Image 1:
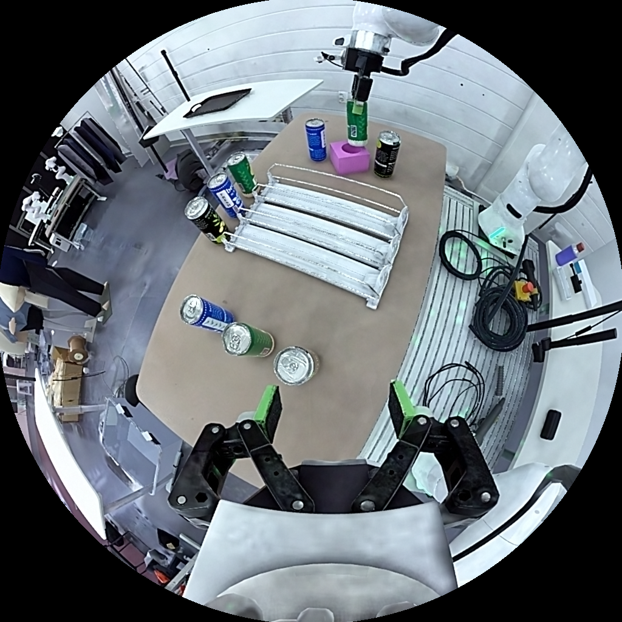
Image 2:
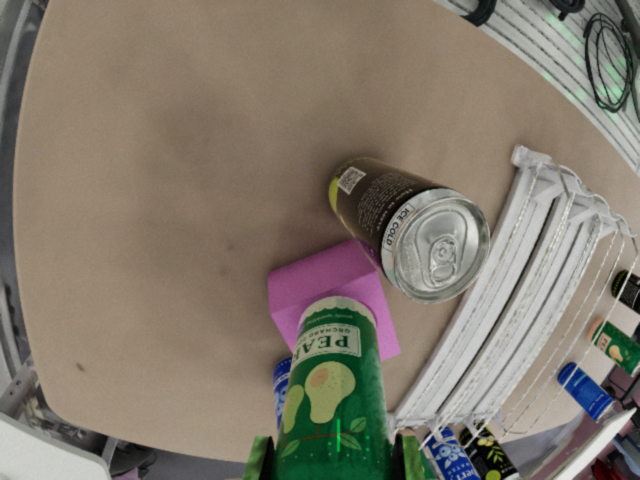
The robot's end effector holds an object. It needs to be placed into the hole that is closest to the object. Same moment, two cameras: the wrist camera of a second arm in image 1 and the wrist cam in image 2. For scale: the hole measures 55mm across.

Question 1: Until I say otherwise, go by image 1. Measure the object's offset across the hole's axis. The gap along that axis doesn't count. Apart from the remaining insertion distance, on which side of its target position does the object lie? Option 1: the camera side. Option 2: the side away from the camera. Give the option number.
2

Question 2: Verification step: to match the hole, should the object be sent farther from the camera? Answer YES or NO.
NO

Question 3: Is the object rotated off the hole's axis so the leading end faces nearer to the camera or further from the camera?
nearer

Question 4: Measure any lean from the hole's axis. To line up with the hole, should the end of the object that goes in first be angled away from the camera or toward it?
away

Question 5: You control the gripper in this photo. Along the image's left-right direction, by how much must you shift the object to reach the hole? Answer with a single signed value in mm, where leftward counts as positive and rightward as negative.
+16.1 mm

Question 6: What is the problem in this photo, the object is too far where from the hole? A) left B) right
B

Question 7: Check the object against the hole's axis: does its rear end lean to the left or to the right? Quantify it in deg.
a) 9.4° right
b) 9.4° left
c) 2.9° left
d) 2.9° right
c

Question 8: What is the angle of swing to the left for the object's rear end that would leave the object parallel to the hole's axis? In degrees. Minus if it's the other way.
-2.9

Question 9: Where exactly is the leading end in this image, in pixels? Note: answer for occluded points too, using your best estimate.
(357, 143)

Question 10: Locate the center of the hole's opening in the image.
(351, 148)

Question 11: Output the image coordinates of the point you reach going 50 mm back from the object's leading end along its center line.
(357, 127)

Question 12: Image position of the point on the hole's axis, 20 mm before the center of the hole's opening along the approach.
(351, 142)

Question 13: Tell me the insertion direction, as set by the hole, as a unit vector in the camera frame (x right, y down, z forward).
[0.11, 0.21, 0.97]

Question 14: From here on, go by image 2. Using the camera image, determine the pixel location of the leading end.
(337, 323)

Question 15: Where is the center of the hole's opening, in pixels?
(342, 330)

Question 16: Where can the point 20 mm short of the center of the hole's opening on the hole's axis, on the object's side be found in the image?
(349, 347)

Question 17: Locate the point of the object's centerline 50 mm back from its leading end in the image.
(336, 376)

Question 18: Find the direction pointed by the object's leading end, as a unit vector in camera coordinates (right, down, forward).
[0.06, -0.40, 0.92]

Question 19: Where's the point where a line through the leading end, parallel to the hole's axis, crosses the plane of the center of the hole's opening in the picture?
(333, 313)

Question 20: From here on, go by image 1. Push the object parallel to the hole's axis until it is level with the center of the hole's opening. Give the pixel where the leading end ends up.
(357, 147)
